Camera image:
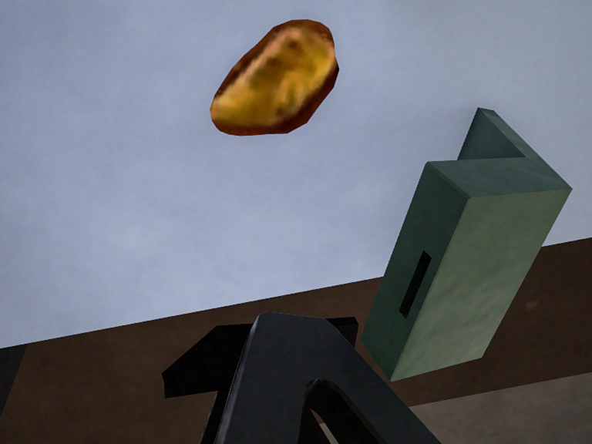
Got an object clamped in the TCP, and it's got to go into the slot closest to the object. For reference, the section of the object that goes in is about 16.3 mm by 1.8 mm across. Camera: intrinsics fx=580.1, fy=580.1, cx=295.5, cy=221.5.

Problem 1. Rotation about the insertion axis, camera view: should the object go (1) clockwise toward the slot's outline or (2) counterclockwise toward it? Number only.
2

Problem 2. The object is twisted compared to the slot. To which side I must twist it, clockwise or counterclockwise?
Counterclockwise

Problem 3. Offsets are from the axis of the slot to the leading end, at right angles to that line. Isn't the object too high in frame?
No

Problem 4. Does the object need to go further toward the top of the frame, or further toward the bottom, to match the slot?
Further toward the top

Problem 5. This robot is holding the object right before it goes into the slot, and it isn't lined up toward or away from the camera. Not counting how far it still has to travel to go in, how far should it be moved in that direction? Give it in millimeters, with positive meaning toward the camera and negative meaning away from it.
-4 mm

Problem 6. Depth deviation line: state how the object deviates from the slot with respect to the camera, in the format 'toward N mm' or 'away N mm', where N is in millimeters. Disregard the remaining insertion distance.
toward 4 mm

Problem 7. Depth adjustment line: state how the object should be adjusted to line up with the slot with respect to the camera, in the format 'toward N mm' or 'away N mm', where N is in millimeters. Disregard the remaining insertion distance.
away 4 mm

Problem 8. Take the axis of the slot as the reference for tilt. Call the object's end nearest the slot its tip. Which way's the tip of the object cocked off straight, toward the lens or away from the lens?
Toward

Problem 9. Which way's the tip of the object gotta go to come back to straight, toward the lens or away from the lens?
Away
